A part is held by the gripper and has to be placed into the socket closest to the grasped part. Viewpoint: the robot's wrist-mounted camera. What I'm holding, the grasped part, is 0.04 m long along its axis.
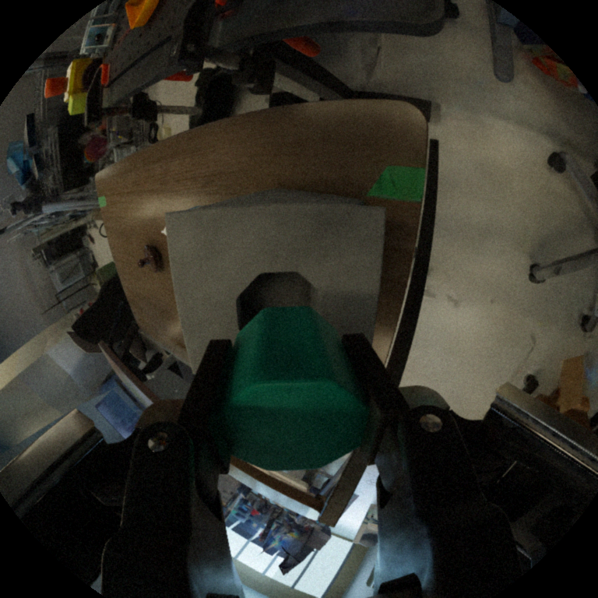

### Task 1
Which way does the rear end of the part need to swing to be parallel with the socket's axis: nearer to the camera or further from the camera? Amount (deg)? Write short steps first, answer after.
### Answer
Leading end at x=287, y=351
30 mm back along its center line: x=291, y=409
If it were straight, that would be at x=301, y=409
The difference has a component of 2.2 px nearer to the camera
At about 2.37 px/mm, that's 2.2 / 2.37 = 0.9 mm
Its rear end leans asin(0.9 / 30) = 2° that way, so its leading end points further from the camera
Answer: Further, 2 deg

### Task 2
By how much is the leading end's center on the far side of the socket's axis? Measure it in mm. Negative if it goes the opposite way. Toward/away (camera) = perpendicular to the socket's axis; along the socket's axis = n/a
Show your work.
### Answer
Leading end at x=287, y=351, socket at x=279, y=312
Gap along the axis ≈ 28.7 mm
Pushed straight in, it lands at x=280, y=318
Its miss has a component of 5.9 px further from the camera
Scale that way ≈ 1.89 px/mm
Offset = 5.9 / 1.89 = 3.1 mm
Answer: 3.1

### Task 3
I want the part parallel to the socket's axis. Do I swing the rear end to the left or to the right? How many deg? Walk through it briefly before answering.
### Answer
Leading end at x=287, y=351
30 mm back along its center line: x=291, y=409
If it were straight, that would be at x=301, y=409
The difference has a component of 9.3 px to the left
At about 3.63 px/mm, that's 9.3 / 3.63 = 2.6 mm
Its rear end leans asin(2.6 / 30) = 5° that way, so its leading end points to the right
Answer: Right, 5 deg
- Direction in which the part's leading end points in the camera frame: [-0.08, -0.35, 0.93]
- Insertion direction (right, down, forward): [-0.16, -0.36, 0.92]
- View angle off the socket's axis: 25 deg
